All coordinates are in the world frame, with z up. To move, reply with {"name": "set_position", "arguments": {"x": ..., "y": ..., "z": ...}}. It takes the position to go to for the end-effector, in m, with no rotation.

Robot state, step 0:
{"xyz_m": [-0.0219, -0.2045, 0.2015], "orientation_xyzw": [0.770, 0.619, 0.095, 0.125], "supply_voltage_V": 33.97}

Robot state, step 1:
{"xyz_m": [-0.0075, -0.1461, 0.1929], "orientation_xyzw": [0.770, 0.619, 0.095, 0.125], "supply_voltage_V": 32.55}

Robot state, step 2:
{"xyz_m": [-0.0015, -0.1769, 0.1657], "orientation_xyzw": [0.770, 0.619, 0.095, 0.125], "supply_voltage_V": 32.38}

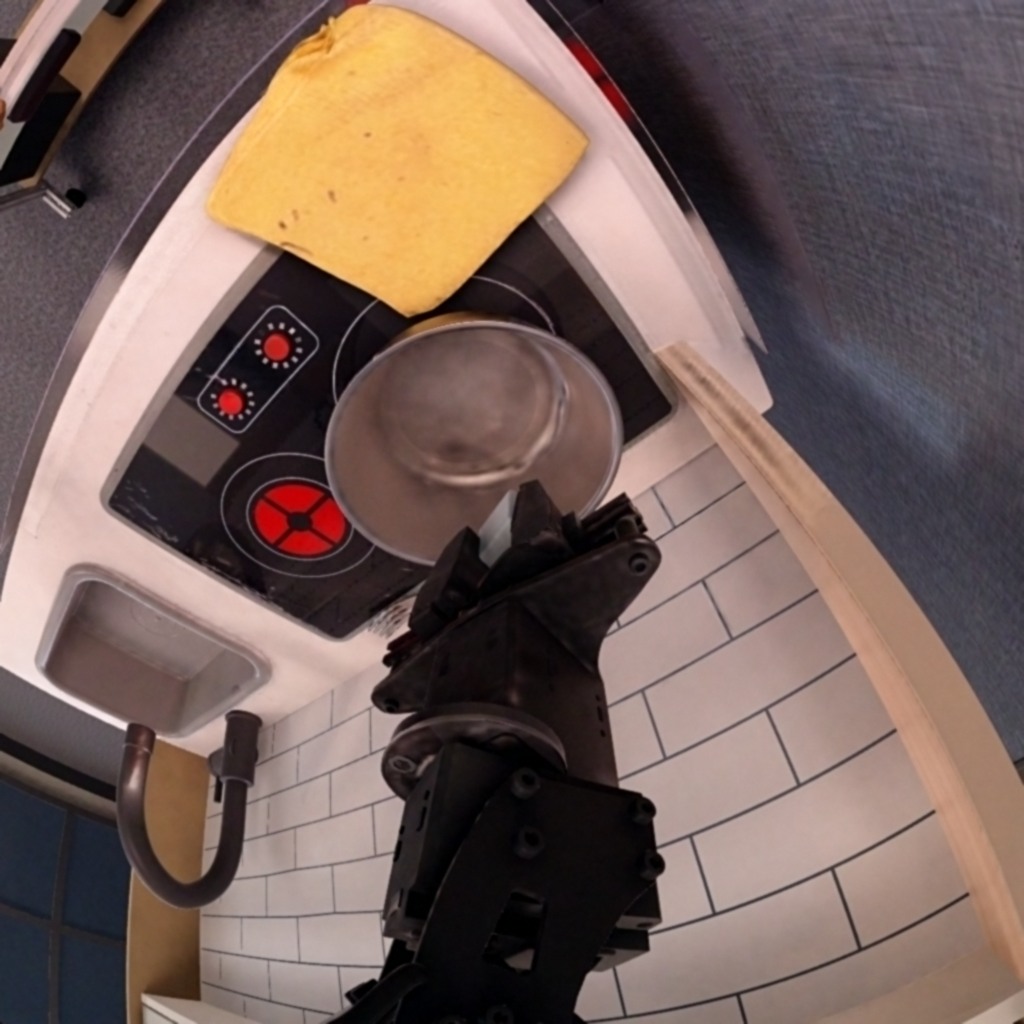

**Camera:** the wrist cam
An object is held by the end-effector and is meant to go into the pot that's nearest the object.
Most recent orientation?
[0.770, 0.619, 0.095, 0.125]
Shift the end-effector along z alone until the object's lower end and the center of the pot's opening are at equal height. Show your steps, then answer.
Now at [-0.0015, -0.1769, 0.1657]
Move by [0.0000, 0.0000, -0.0097]
x: -0.0015 + 0.0000 = -0.0015
y: -0.1769 + 0.0000 = -0.1769
z: 0.1657 - 0.0097 = 0.1560
Answer: {"name": "set_position", "arguments": {"x": -0.0015, "y": -0.1769, "z": 0.1560}}
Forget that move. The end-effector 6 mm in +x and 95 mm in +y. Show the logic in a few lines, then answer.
Now at [-0.0015, -0.1769, 0.1657]
Move by [0.0060, 0.0950, 0.0000]
x: -0.0015 + 0.0060 = 0.0045
y: -0.1769 + 0.0950 = -0.0819
z: 0.1657 + 0.0000 = 0.1657
Answer: {"name": "set_position", "arguments": {"x": 0.0045, "y": -0.0819, "z": 0.1657}}
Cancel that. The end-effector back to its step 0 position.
{"name": "set_position", "arguments": {"x": -0.0219, "y": -0.2045, "z": 0.2015}}
